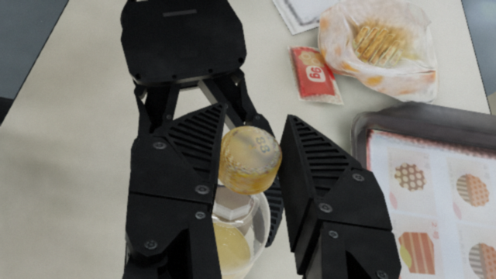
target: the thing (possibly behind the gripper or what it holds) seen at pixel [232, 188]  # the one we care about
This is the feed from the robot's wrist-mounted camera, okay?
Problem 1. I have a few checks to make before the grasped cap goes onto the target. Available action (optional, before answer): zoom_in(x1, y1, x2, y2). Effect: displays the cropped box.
zoom_in(200, 120, 320, 240)
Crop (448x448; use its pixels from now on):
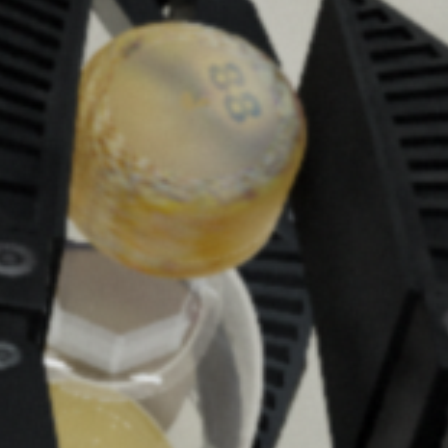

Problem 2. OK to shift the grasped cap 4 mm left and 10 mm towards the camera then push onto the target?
No. Swing the grasped cap's back end 3° left and 12° towards the camera, pivoting on its bottom. Then make that move, and push it straight on.

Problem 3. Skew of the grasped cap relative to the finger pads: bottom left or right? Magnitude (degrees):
1° left
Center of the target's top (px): [122, 254]
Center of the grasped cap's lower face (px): [169, 182]
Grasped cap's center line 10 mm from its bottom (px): [183, 138]
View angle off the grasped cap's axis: 37°
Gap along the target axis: 6 mm
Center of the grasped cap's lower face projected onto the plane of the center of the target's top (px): [164, 198]
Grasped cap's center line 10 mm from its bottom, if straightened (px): [177, 150]
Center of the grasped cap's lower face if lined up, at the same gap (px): [125, 239]
